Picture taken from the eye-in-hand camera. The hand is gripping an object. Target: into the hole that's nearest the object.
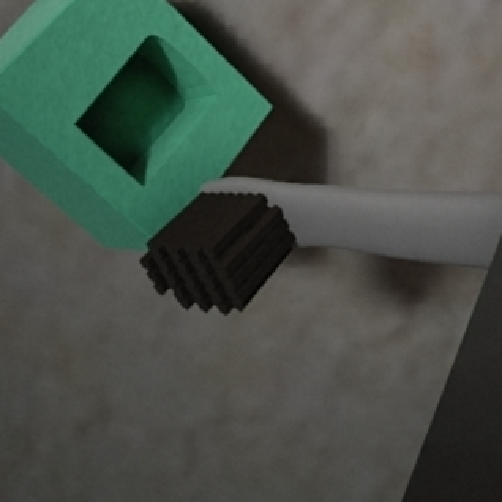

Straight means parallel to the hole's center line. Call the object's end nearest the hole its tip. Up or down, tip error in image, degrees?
Up 3°

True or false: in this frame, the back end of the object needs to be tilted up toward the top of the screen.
True

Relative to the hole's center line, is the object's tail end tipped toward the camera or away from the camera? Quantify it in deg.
away, 14°

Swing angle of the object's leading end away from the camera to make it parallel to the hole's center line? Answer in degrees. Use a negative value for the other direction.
+14

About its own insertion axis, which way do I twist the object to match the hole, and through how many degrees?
Counterclockwise, through 14 degrees.

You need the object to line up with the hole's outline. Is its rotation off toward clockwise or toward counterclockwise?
It's off toward clockwise.
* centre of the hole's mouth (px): (150, 107)
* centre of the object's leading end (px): (179, 239)
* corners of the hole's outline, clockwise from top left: (154, 28), (222, 94), (146, 190), (70, 121)
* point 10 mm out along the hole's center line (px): (174, 102)
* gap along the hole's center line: 10.4 mm
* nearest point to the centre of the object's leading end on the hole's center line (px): (175, 101)
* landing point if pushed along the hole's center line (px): (153, 238)
